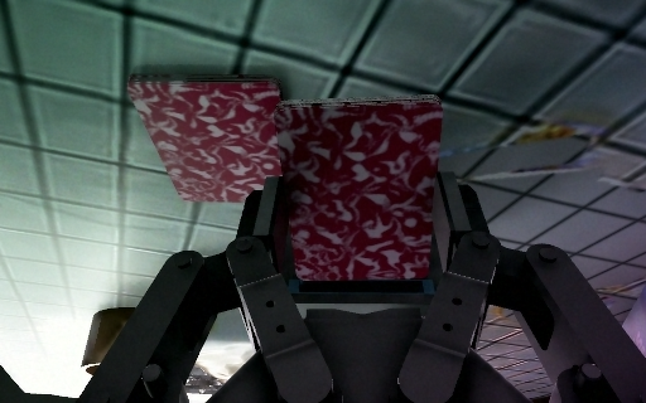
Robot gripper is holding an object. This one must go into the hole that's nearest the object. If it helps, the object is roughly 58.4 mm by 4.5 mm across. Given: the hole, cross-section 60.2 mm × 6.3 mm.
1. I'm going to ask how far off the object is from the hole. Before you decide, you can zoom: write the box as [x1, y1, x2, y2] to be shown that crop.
[200, 30, 520, 350]
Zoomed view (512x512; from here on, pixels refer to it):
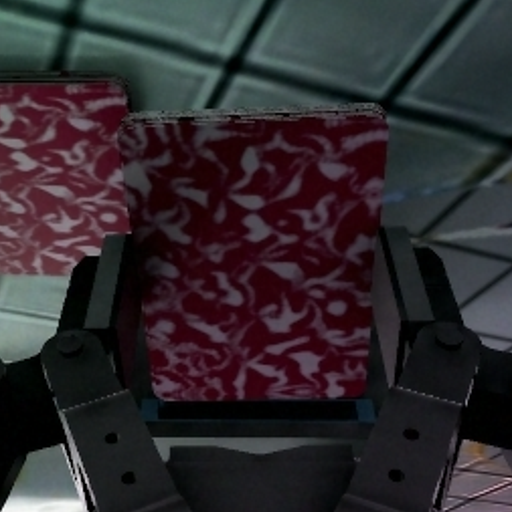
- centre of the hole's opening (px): (257, 410)
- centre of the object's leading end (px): (257, 393)
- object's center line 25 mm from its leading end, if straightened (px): (260, 356)
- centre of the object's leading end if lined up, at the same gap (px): (258, 386)
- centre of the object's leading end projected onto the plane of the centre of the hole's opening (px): (256, 416)

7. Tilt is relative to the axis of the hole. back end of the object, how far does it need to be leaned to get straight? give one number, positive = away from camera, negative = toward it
-20°

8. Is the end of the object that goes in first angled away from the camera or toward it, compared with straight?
toward

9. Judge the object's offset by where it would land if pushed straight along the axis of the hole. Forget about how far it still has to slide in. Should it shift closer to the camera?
No
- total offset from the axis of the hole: 0.002 m
